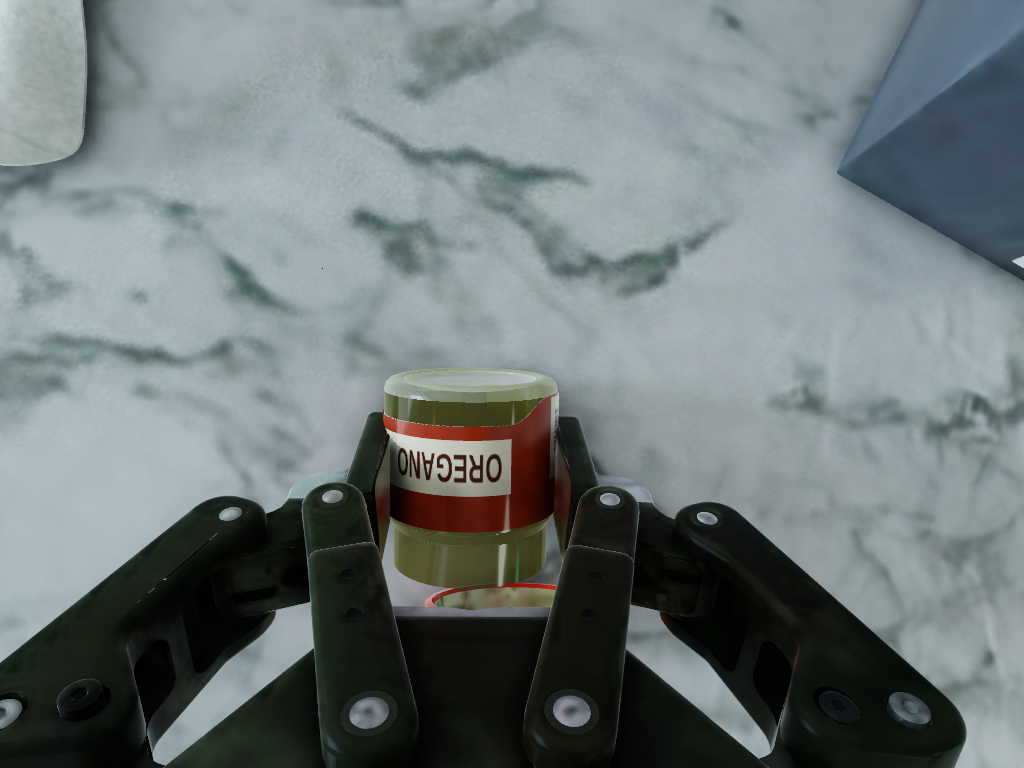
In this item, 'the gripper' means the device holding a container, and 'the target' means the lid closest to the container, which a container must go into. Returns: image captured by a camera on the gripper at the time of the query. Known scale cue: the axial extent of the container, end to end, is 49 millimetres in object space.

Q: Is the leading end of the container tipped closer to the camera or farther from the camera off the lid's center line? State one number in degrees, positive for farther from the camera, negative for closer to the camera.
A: 14
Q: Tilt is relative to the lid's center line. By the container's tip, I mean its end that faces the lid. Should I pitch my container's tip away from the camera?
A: No.
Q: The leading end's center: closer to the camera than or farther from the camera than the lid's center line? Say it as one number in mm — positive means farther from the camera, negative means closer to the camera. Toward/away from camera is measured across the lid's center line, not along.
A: 4.8
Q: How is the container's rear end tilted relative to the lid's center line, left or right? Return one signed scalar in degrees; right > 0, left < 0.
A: 1
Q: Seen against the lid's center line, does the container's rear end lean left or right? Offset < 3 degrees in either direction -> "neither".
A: neither
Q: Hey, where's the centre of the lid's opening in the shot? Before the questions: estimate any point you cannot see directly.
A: [510, 598]
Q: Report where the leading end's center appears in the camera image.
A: [470, 557]
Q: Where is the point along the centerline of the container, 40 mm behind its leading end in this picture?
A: [470, 408]
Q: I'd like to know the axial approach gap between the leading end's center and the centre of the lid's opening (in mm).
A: 9.9 mm
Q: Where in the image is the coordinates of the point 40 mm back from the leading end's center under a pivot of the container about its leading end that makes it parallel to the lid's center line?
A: [469, 406]
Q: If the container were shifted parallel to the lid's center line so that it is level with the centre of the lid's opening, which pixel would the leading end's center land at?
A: [470, 595]
